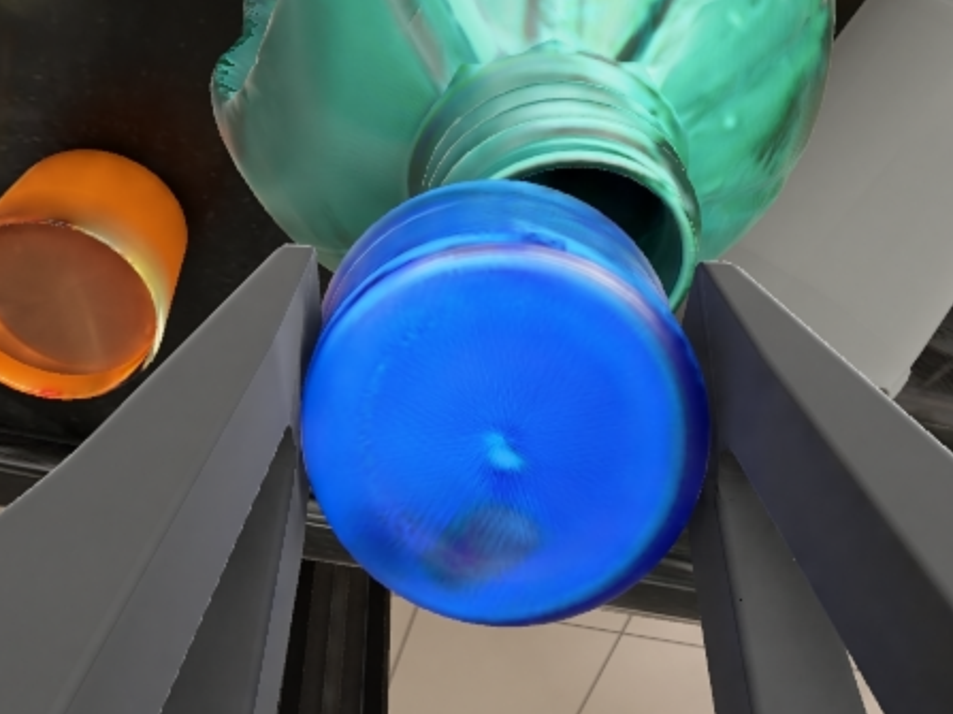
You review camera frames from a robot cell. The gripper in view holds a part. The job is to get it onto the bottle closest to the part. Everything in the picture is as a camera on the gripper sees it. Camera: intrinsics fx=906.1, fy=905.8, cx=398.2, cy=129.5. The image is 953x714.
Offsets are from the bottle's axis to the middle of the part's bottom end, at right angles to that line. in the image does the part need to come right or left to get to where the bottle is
right
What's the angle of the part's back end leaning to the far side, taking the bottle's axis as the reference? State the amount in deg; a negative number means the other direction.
-21
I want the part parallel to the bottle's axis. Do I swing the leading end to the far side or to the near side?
near side
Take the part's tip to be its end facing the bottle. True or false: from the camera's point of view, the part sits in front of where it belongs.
False
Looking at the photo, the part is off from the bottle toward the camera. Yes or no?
No
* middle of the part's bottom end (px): (493, 350)
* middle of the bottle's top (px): (569, 269)
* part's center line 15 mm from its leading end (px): (500, 412)
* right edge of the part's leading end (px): (669, 321)
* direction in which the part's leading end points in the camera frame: [0.06, -0.10, 0.99]
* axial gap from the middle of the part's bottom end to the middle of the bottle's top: 9.1 mm
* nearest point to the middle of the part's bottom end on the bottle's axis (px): (583, 323)
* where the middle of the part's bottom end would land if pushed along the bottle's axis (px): (486, 295)
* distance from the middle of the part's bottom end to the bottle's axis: 9.3 mm
